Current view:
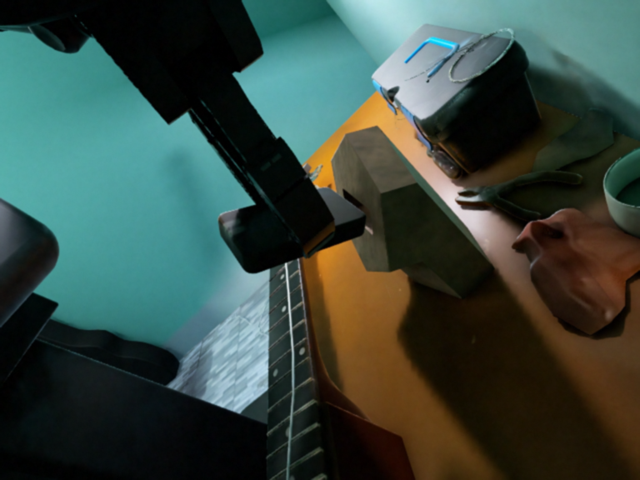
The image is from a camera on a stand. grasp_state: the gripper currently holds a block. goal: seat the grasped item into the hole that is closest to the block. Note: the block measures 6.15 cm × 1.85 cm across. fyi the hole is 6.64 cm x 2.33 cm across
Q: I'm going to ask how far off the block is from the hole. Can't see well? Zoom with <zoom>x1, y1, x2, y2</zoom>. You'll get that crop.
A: <zoom>200, 90, 450, 340</zoom>
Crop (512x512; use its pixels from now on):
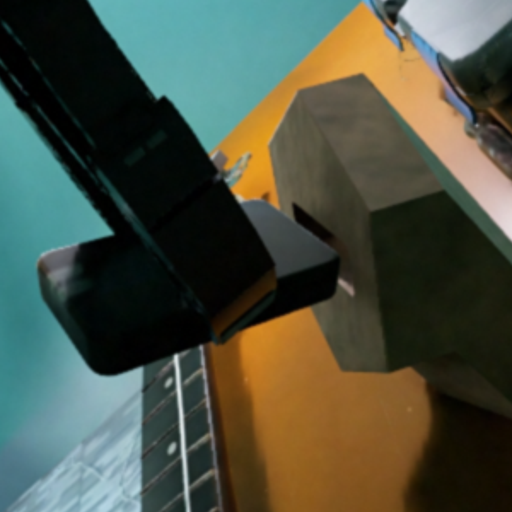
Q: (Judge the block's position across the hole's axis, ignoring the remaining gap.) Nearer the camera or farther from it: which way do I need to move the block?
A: Farther from it.
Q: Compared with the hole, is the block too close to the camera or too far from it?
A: Too close
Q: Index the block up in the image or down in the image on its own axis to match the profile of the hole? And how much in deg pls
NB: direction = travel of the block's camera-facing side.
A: up, 13 degrees
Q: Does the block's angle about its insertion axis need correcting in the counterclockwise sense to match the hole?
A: Yes.
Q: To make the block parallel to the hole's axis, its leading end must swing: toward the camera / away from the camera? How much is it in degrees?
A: toward, 18 degrees
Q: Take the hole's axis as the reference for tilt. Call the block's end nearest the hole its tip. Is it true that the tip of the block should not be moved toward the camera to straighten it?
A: No
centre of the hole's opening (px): (320, 245)
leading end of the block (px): (300, 242)
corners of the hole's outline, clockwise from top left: (291, 199), (347, 246), (354, 298), (299, 244)
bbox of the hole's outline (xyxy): [291, 199, 354, 298]
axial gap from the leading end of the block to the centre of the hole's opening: 10.5 mm
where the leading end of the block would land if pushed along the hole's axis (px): (323, 235)
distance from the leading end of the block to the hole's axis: 9.1 mm
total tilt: 18 degrees
